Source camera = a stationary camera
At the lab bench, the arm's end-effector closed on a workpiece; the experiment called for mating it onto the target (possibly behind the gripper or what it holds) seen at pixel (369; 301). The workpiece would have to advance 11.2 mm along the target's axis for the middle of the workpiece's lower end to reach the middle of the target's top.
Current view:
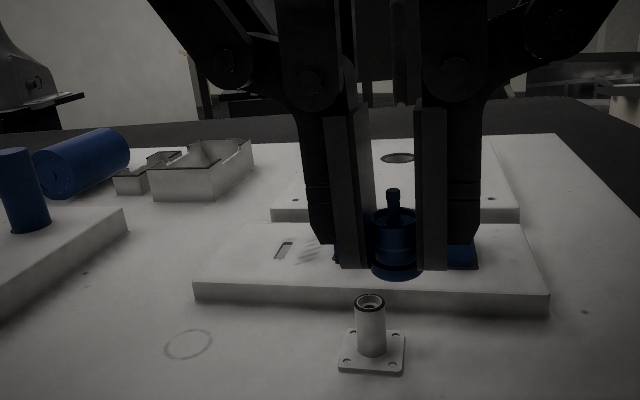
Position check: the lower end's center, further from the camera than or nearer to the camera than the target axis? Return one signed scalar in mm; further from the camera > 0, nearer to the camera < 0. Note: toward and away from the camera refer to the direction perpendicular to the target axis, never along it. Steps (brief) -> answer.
Lower end at [397, 268], target at [369, 301]
Gap along the axis ≈ 11.2 mm
Pushed straight on, it lands at [398, 305]
Its miss has a component of 4.8 px nearer to the camera
Scale that way ≈ 2.14 px/mm
Offset = 4.8 / 2.14 = 2.2 mm
=> -2.2
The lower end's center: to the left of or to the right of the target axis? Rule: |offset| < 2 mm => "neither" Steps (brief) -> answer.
Lower end at [397, 268], target at [369, 301]
Gap along the axis ≈ 11.2 mm
Pushed straight on, it lands at [398, 305]
Its miss has a component of 29.3 px to the right
Scale that way ≈ 3.77 px/mm
Offset = 29.3 / 3.77 = 7.8 mm
=> right
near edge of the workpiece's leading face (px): [398, 283]
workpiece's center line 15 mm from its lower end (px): [394, 215]
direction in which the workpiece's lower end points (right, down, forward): [0.11, 0.92, 0.37]
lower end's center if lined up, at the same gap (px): [366, 265]
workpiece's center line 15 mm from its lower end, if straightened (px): [395, 214]
